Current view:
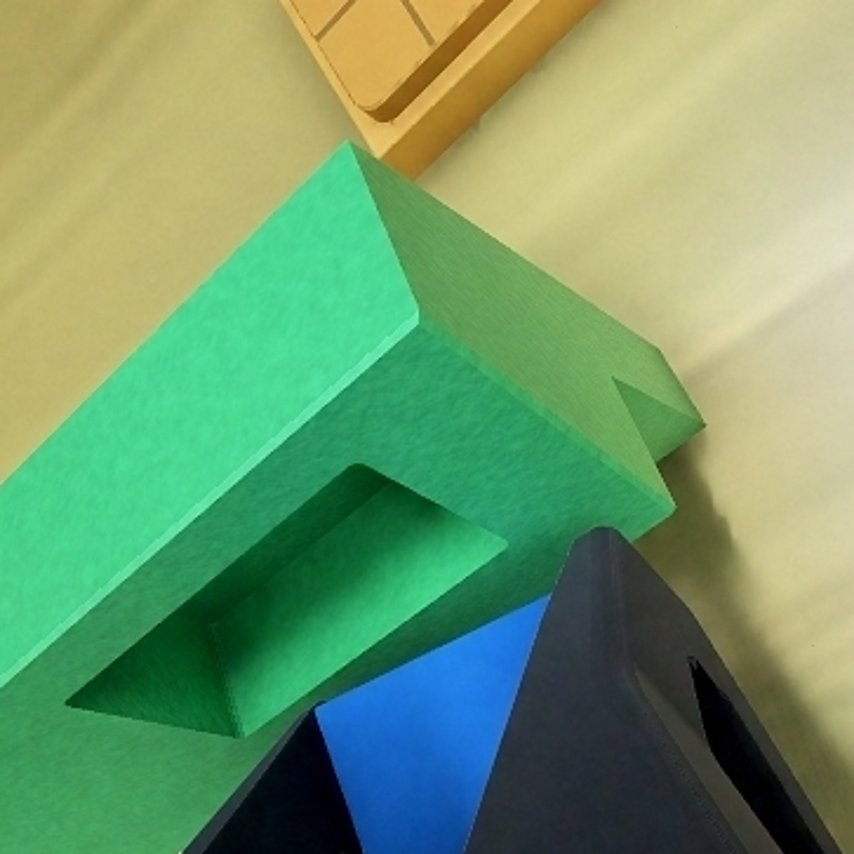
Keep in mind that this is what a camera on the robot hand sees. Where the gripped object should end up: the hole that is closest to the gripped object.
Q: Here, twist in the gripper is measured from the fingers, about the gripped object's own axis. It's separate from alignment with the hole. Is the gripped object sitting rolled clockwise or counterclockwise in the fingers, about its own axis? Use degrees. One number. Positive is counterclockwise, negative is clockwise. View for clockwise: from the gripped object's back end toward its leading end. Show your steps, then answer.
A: Across its leading end, its midline runs from (348, 722) to (633, 584)
Square in the fingers, that would run from (370, 726) to (620, 574)
So it's rolled about 15° clockwise
Final answer: -15
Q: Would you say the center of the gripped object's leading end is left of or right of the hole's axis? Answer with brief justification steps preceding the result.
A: Leading end at (487, 655), hole at (290, 623)
Gap along the axis ≈ 4.0 mm
Pushed straight in, it lands at (474, 621)
Its miss has a component of 174.4 px right
Scale that way ≈ 10.77 px/mm
Offset = 174.4 / 10.77 = 16.2 mm
Final answer: Right
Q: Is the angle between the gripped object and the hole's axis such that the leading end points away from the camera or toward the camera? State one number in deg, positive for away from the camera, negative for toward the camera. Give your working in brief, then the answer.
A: If it were straight, the gripped object would be seen about 63° from end-on
It's seen about 71° from end-on
Its back end leans 71 - 63 = 8° away from the camera, so its leading end points toward the camera
Final answer: -8
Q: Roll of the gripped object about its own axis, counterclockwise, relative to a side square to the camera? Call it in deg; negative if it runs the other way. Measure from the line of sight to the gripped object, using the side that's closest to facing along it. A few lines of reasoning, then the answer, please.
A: Across its leading end, its midline runs from (348, 722) to (633, 584)
Square to the camera, that would run from (336, 715) to (636, 596)
So it's rolled about 12° counterclockwise
Final answer: 12
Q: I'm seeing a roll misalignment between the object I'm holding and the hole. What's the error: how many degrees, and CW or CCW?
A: 15° CW
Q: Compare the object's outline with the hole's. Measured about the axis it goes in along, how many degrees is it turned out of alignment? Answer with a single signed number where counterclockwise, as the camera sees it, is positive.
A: -15 degrees
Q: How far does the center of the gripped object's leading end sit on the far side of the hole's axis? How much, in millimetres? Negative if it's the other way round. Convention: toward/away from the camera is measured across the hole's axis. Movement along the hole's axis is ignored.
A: 10.2
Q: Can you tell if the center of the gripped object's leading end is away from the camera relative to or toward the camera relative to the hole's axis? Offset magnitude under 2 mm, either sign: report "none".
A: Away
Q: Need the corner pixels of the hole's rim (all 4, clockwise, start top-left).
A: (60, 705), (356, 460), (512, 543), (243, 739)
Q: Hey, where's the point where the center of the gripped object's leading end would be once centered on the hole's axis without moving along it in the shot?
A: (301, 660)
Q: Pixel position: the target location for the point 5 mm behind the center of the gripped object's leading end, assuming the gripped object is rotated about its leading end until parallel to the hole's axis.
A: (504, 698)
